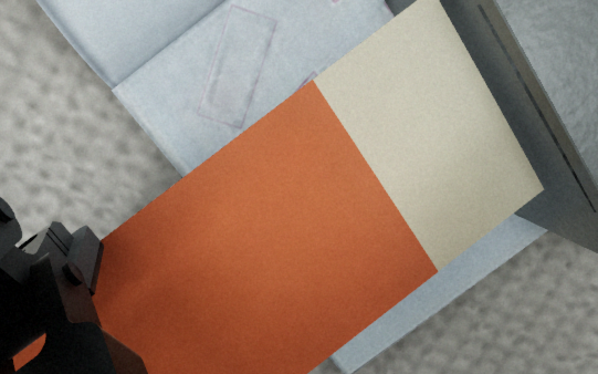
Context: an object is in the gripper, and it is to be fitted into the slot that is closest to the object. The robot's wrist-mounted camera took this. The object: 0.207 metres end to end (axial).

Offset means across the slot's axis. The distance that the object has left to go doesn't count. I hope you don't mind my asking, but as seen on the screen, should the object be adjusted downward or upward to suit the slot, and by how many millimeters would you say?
Downward, 12 mm
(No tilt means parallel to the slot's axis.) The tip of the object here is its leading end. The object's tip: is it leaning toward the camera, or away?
away
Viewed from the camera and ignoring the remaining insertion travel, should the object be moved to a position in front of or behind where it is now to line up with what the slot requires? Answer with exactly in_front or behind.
in_front
